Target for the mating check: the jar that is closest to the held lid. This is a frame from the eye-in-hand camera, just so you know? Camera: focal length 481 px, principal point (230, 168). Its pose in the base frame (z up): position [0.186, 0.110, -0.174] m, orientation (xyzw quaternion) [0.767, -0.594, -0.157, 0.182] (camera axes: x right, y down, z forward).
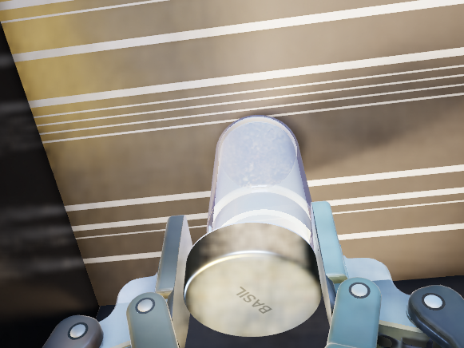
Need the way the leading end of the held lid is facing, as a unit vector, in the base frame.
[0.18, 0.06, -0.98]
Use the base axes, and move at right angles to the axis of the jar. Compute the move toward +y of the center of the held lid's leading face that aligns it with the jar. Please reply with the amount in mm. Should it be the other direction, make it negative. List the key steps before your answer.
Move to the right ≈ 4.4 mm, along [0.30, -0.95, 0.00]
Move further from the camera ≈ 4.5 mm, along [-0.95, -0.30, 0.00]
y: 4.4 × -0.95 + 4.5 × -0.3 = -5.5 mm
Answer: -5.5
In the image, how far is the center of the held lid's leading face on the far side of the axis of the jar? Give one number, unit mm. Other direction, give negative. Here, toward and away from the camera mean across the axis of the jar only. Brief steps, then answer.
Leading end at (251, 266), jar at (262, 235)
Gap along the axis ≈ 24.3 mm
Pushed straight on, it lands at (250, 226)
Its miss has a component of 9.4 px nearer to the camera
Scale that way ≈ 2.11 px/mm
Offset = 9.4 / 2.11 = 4.5 mm
Answer: -4.5
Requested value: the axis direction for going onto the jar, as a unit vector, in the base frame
[0.00, 0.00, -1.00]
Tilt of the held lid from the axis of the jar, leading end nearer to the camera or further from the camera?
Nearer
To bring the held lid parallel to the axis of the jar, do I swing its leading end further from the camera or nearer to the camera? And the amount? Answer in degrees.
11 deg further
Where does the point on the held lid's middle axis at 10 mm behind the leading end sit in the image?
(252, 290)
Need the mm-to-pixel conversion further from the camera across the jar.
2.1
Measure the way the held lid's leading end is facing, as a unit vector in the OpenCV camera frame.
[0.01, -0.63, 0.78]
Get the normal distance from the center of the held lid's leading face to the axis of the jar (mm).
6.3
